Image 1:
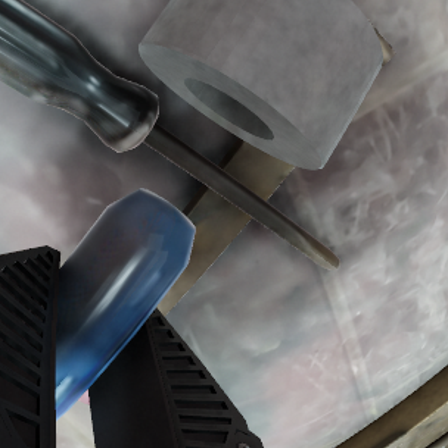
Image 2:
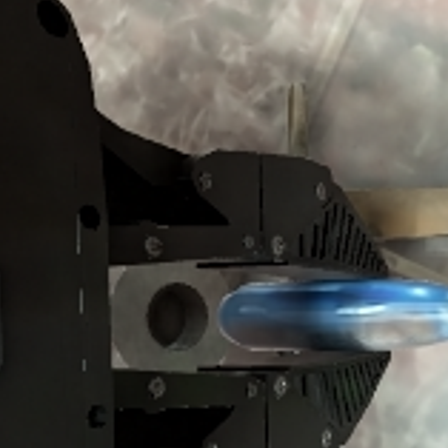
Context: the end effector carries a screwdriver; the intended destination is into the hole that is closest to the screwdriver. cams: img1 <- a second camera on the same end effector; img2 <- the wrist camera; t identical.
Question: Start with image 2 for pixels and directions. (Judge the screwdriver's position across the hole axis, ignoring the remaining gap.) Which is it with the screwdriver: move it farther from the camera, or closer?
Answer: Move it farther from the camera, 3.0 mm.
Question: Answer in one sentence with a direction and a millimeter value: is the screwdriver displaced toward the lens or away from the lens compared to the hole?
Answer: It is displaced 3.0 mm toward the lens.
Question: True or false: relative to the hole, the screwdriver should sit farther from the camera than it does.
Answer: True
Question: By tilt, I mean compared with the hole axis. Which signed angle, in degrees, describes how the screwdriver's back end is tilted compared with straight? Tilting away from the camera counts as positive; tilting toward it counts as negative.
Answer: +9°
